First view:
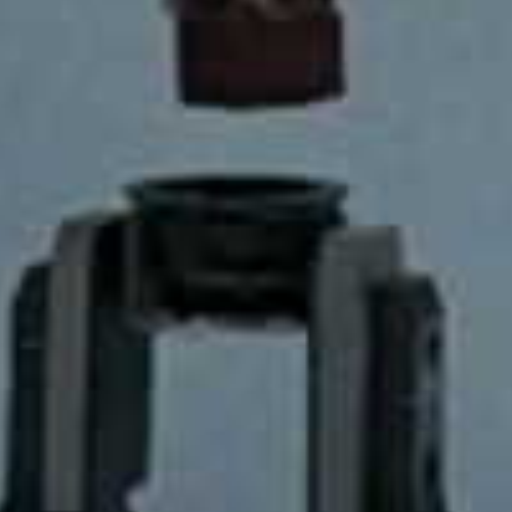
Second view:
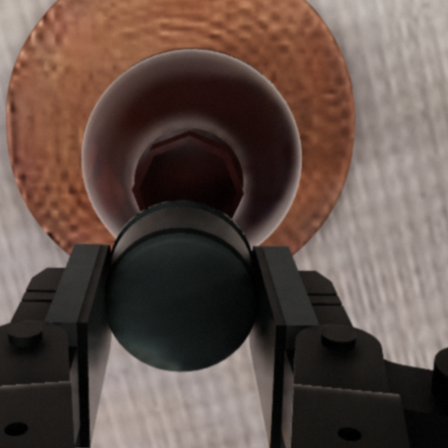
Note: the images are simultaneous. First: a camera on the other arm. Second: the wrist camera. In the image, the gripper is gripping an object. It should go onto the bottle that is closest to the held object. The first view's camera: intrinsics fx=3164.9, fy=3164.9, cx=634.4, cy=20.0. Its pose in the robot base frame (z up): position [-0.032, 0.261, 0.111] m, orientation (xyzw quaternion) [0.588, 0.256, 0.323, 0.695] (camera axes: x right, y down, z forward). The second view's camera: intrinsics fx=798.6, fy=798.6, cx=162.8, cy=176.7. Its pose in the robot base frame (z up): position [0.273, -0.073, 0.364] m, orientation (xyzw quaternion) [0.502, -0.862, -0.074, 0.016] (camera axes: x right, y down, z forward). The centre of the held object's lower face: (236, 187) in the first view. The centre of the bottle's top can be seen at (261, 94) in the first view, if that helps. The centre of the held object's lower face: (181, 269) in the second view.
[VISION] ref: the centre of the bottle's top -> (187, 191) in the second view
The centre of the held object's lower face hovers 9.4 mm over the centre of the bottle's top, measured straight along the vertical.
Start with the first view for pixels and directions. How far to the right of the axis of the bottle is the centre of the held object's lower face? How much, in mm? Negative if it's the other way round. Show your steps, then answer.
Leading end at (236, 187), bottle at (261, 94)
Gap along the axis ≈ 9.4 mm
Pushed straight on, it lands at (233, 117)
Its miss has a component of 28.4 px to the left
Scale that way ≈ 7.53 px/mm
Offset = 28.4 / 7.53 = 3.8 mm
=> -3.8
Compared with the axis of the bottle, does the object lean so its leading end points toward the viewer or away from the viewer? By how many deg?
away, 6°
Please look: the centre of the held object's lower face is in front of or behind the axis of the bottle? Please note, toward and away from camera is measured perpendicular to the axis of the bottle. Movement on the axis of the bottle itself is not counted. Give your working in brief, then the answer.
Leading end at (236, 187), bottle at (261, 94)
Gap along the axis ≈ 9.4 mm
Pushed straight on, it lands at (233, 117)
Its miss has a component of 21.1 px toward the viewer
Scale that way ≈ 1.48 px/mm
Offset = 21.1 / 1.48 = 14.3 mm
=> in front
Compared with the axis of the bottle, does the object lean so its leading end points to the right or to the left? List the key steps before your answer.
Leading end at (236, 187)
10 mm back along its center line: (236, 262)
If it were straight, that would be at (240, 260)
The difference has a component of 4.0 px to the left
At about 7.61 px/mm, that's 4.0 / 7.61 = 0.5 mm
Its back end leans asin(0.5 / 10) = 3° that way, so its leading end points to the right
=> right
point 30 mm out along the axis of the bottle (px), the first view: (270, 308)
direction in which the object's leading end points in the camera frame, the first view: [0.02, -1.00, -0.07]
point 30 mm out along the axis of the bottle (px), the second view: (184, 218)
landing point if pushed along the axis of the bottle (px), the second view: (182, 258)
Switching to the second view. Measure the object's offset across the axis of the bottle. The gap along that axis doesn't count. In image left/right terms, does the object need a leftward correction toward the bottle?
No
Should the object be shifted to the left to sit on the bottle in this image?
No
